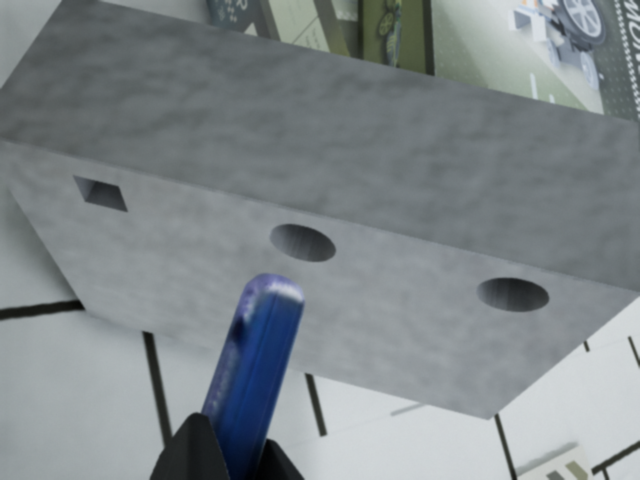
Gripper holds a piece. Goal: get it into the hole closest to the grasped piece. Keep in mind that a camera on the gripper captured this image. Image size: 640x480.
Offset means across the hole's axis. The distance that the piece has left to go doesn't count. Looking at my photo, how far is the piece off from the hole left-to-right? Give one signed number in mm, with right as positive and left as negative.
-2 mm
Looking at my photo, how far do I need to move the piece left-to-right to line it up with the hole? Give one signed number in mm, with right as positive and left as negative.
+2 mm
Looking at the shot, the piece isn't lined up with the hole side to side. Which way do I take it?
Right
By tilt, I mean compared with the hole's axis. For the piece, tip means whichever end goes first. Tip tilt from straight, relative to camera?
5° toward the camera.
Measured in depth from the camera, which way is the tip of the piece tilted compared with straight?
Toward the camera
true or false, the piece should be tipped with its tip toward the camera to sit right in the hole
false
